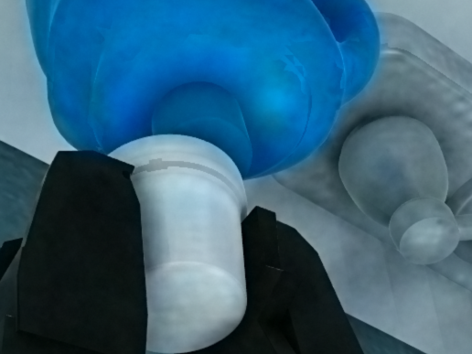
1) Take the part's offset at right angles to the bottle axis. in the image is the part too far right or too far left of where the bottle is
too far left
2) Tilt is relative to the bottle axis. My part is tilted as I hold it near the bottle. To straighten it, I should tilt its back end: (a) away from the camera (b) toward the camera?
b
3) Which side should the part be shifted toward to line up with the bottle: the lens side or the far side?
the lens side
